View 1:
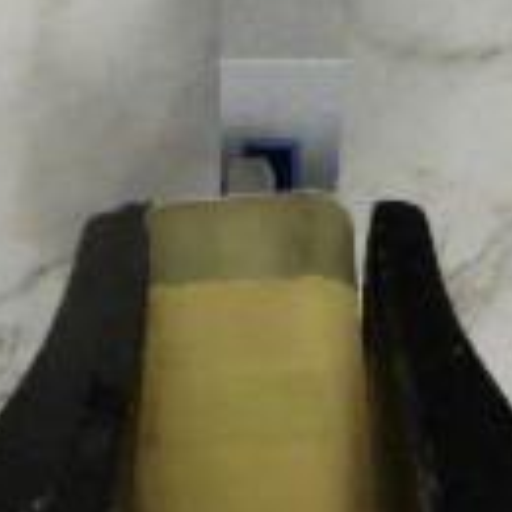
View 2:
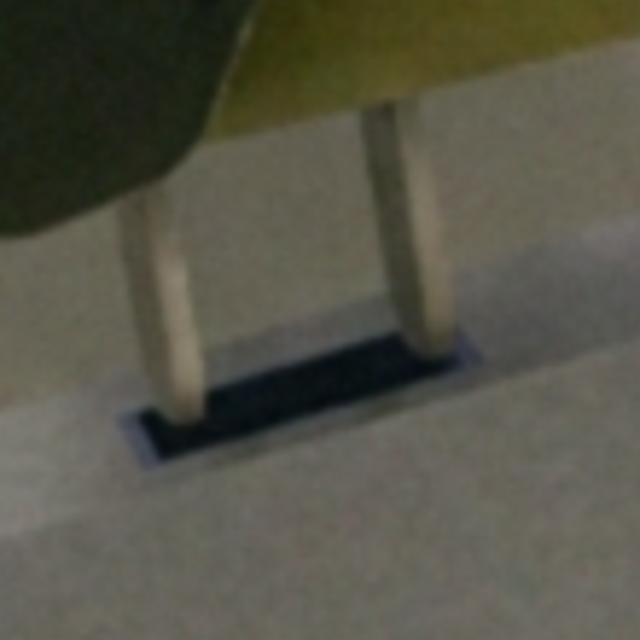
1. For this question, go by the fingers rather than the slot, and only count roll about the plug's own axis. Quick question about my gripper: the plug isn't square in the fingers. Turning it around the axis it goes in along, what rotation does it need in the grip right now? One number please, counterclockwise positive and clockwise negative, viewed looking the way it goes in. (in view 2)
-6°
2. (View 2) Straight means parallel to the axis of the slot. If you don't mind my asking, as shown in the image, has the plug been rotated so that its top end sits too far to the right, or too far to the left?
Its top end sits 5° too far to the right.
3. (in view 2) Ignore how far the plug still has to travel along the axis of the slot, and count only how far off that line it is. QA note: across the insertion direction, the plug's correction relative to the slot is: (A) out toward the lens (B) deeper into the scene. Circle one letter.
B
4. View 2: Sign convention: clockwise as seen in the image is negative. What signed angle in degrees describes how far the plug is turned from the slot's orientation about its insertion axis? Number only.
7
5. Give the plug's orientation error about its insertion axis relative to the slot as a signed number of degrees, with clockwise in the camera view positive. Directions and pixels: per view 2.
-7°
